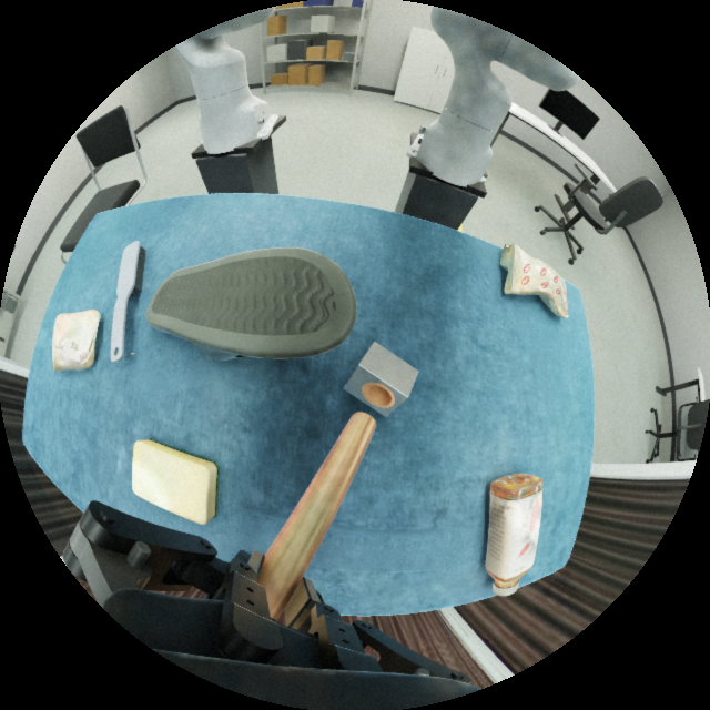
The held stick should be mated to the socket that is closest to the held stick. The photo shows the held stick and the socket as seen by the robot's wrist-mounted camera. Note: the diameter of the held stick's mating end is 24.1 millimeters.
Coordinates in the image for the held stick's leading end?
x=363, y=421

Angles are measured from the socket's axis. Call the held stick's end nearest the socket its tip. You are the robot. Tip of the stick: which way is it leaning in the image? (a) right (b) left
b

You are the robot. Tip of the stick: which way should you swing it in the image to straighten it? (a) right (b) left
a

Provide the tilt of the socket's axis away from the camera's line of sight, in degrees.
53

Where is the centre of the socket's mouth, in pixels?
x=378, y=395

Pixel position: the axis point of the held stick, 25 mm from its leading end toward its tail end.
x=353, y=442

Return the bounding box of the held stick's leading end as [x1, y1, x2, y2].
[351, 411, 376, 431]

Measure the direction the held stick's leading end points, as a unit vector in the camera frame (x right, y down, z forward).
[0.36, -0.46, 0.81]

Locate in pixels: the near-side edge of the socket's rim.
x=382, y=387

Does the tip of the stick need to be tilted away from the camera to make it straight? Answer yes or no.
no

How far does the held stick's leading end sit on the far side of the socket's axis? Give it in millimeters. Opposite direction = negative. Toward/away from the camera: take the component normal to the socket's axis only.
+4.6

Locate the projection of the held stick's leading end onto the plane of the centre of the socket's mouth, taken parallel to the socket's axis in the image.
x=376, y=398
